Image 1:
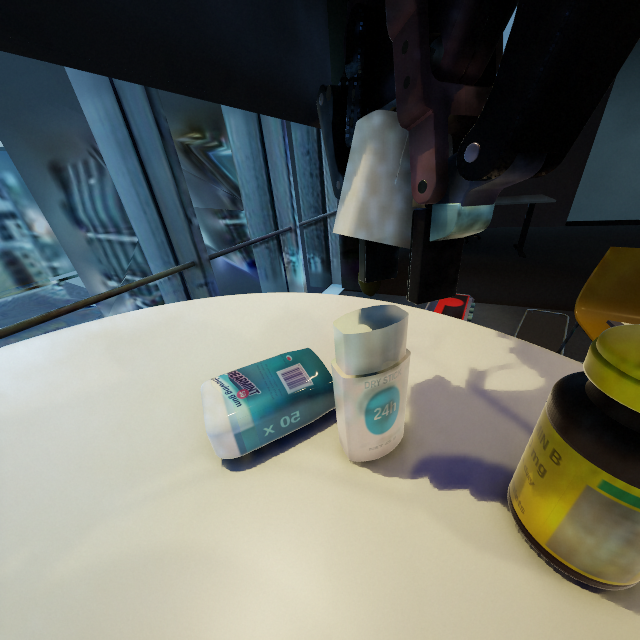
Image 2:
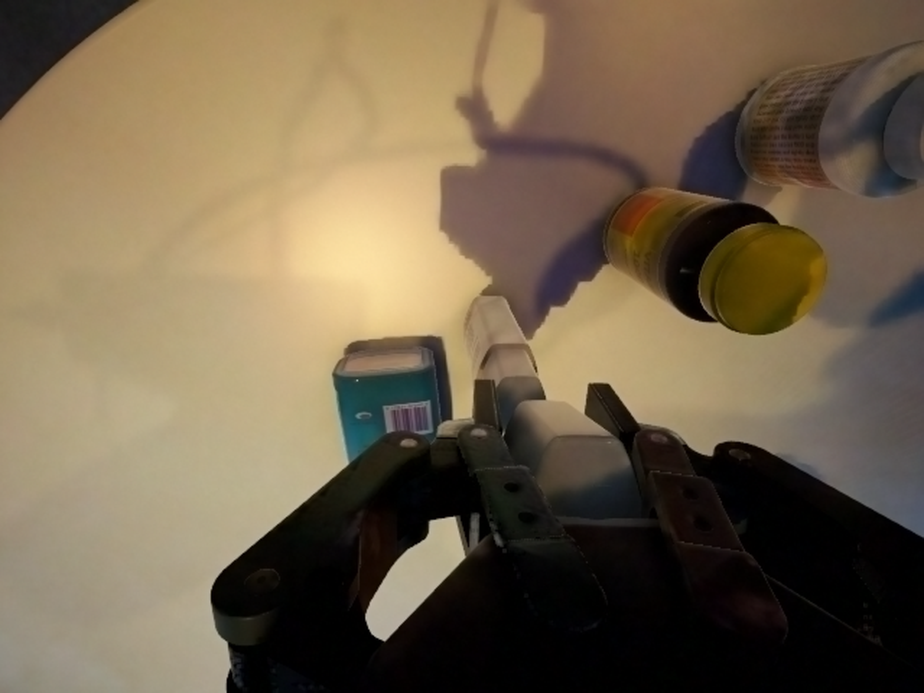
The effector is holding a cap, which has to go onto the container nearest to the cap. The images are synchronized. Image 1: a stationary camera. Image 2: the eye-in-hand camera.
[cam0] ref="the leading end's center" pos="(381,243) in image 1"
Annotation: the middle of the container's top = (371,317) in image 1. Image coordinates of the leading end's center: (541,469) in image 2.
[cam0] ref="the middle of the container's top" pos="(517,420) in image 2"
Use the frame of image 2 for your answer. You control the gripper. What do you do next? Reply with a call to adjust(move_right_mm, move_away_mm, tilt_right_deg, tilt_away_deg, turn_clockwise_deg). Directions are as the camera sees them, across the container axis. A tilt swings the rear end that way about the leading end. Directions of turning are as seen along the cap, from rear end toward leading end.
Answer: adjust(-2.9, 4.8, -5, 19, 0)
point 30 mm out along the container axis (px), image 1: (370,262)
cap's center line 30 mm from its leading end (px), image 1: (401,170)
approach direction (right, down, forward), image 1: [0.10, 0.87, 0.48]
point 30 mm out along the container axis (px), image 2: (532,467)
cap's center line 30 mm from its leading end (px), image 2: (567,508)
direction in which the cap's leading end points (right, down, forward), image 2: [-0.05, -0.07, 1.00]
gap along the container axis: 38 mm
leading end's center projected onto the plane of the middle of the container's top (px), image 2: (520,408)
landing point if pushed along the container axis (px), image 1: (380,315)

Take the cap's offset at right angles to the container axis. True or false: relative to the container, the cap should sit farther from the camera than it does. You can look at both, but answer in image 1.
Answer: False

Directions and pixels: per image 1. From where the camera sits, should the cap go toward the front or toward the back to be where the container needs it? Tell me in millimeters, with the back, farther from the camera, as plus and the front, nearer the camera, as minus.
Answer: -2 mm

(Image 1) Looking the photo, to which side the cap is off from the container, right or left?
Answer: Right

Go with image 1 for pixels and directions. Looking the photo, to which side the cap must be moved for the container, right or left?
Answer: Left
